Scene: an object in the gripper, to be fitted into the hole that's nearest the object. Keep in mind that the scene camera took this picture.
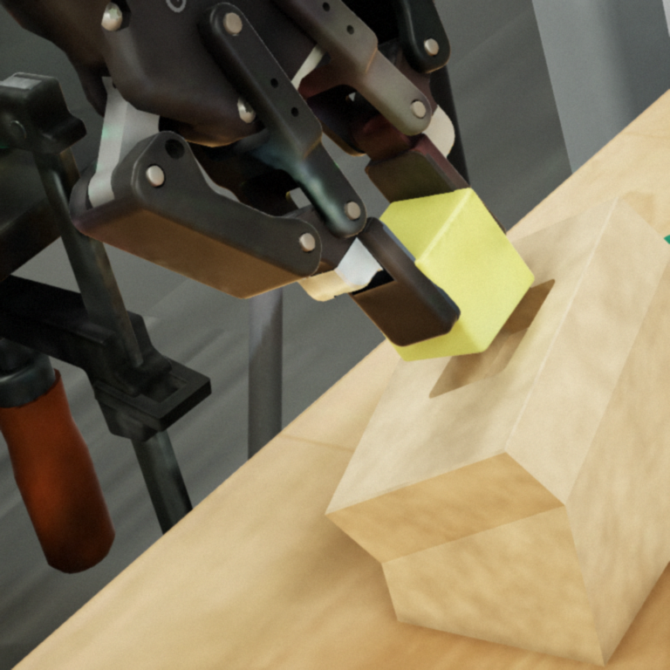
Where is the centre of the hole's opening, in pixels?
(491,339)
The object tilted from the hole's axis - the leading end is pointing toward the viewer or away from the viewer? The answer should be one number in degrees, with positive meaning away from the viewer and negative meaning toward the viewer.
9.1
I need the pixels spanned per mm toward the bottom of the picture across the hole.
3.7
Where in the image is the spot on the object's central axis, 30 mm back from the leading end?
(412,241)
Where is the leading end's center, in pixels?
(469,320)
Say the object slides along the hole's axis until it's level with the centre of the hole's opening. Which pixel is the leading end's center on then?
(490,339)
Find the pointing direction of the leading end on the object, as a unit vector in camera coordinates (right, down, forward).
[0.53, 0.69, 0.50]
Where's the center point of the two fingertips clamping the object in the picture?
(454,292)
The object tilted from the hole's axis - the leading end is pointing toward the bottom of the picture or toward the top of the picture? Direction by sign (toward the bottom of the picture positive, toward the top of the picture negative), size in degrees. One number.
9.7
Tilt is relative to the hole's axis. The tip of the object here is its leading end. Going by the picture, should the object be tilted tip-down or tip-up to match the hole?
tip-up
